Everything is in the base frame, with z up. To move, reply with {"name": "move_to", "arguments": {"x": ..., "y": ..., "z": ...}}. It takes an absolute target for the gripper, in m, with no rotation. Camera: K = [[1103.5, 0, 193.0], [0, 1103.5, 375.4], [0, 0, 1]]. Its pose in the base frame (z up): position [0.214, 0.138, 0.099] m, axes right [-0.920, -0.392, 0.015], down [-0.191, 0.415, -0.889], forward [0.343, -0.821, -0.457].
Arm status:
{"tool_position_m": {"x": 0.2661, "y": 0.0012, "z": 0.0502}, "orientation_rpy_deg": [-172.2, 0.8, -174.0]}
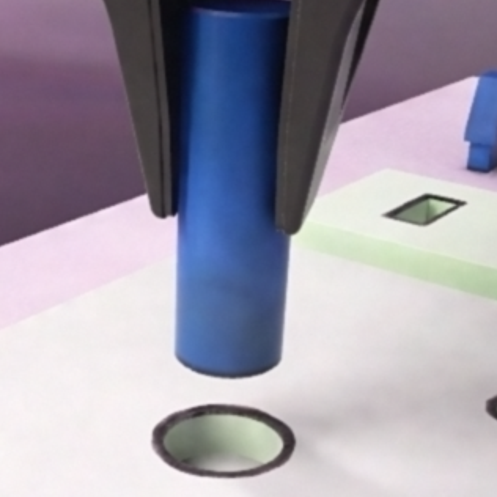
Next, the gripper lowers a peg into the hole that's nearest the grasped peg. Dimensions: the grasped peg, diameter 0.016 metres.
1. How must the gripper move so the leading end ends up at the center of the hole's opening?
{"name": "move_to", "arguments": {"x": 0.2654, "y": 0.0040, "z": 0.0375}}
